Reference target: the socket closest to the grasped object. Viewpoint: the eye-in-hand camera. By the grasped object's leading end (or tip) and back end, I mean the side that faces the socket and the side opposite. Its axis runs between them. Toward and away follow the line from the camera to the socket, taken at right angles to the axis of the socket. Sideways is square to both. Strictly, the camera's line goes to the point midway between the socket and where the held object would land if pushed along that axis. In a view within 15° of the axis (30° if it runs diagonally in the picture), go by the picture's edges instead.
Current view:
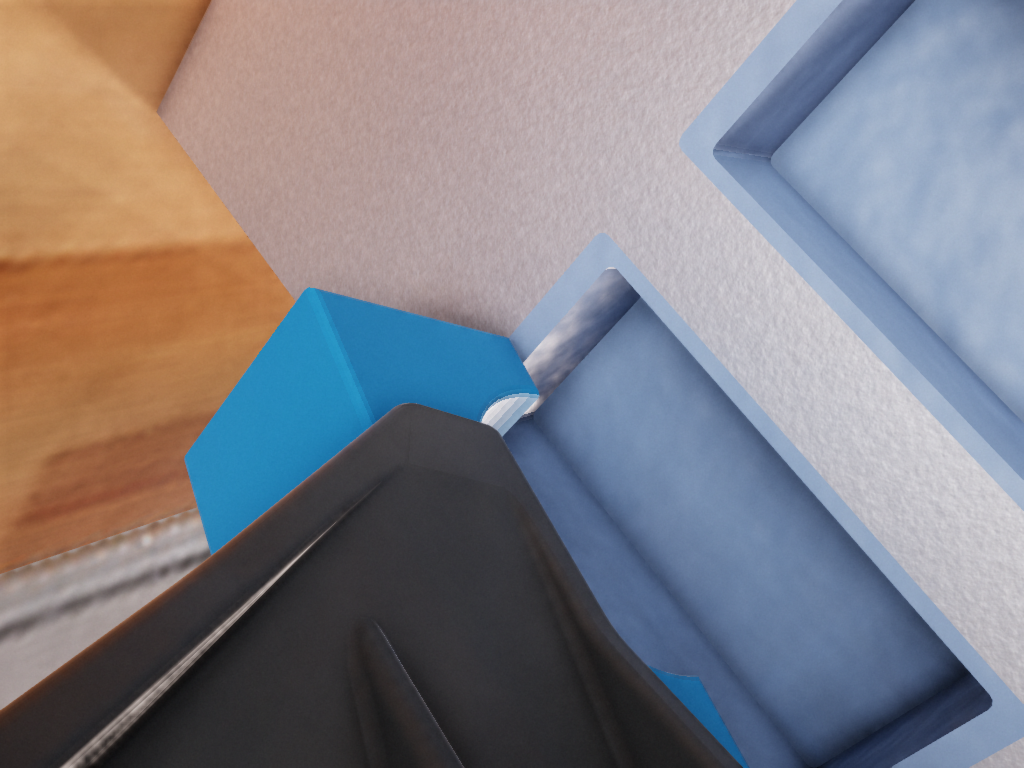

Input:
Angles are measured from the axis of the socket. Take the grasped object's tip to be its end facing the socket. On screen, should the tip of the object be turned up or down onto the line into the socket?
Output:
up
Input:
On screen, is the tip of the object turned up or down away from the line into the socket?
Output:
down
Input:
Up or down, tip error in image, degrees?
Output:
Down 18.8°
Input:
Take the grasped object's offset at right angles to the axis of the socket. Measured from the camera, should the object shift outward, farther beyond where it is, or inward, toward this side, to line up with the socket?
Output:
Inward
